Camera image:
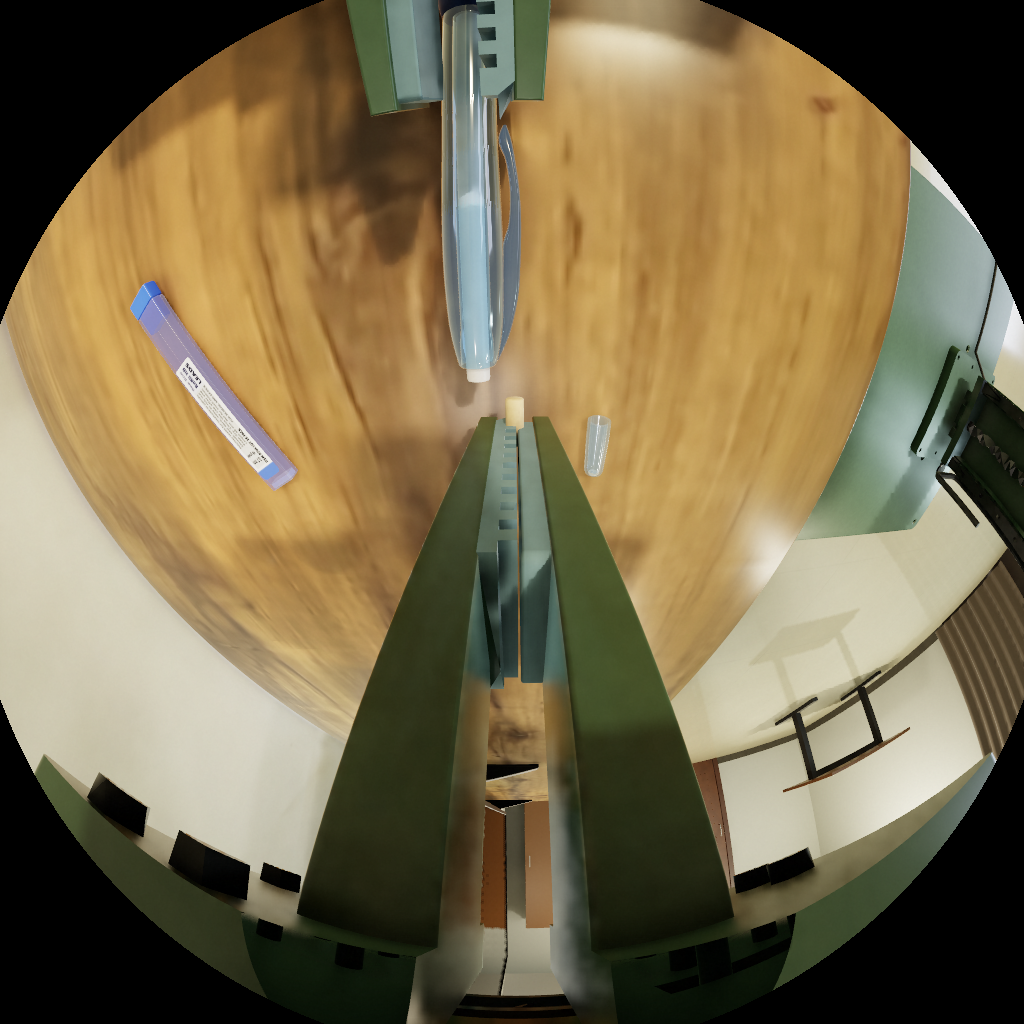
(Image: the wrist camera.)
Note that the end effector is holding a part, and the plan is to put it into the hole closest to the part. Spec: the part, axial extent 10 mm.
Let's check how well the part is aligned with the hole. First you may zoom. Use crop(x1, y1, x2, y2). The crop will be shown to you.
crop(450, 340, 580, 470)
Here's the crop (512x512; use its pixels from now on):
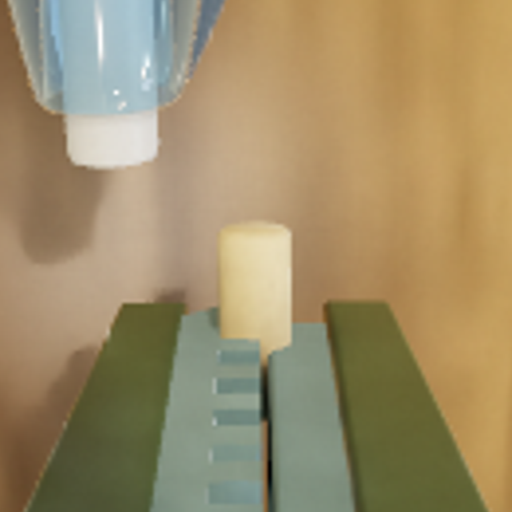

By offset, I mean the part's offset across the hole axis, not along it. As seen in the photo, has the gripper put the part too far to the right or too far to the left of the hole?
It has put it too far to the right.

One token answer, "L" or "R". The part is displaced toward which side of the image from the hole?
R

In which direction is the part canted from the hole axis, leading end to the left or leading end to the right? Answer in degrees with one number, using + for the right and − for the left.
1
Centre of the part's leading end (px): (253, 228)
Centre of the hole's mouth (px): (113, 154)
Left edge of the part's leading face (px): (217, 229)
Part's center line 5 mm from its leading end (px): (255, 326)
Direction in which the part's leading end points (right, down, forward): [-0.02, -0.87, -0.48]
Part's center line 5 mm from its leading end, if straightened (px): (255, 321)
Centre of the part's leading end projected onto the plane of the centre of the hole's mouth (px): (252, 148)
